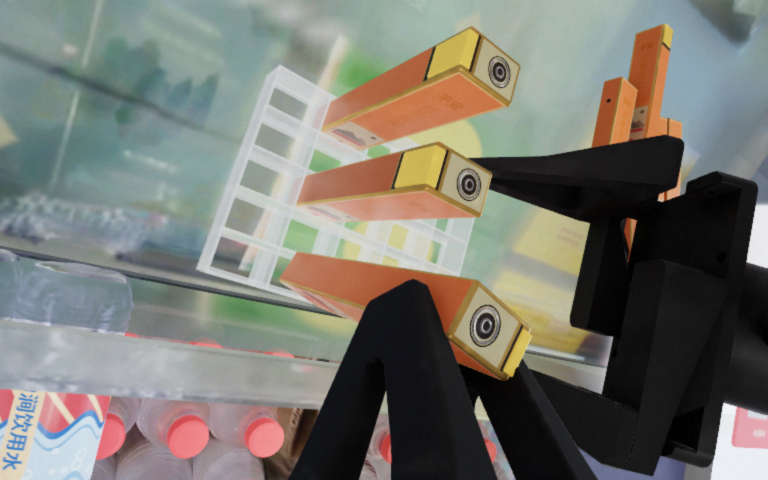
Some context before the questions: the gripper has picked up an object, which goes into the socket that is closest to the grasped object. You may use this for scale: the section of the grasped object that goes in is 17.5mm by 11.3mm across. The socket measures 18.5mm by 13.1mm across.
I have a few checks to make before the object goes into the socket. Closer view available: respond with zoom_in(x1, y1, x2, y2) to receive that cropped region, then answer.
zoom_in(190, 230, 380, 420)
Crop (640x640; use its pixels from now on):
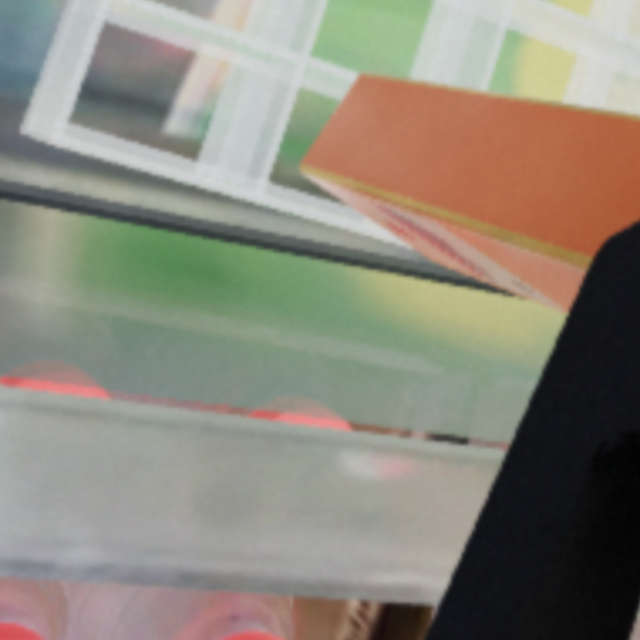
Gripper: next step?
Roll the object 16° counterclockwise, as seen from its tail end. Then guide it straight in.
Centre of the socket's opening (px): (370, 157)
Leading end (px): (398, 167)
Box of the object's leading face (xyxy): [293, 67, 495, 263]
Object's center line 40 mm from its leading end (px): (611, 228)
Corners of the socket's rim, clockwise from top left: (307, 65), (469, 121), (431, 244), (263, 195)
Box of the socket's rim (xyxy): [263, 65, 469, 244]
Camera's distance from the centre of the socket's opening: 15.6 cm
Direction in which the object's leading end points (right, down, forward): [-0.53, -0.04, 0.84]
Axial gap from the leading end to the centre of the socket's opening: 7 mm
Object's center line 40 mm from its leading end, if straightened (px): (615, 218)
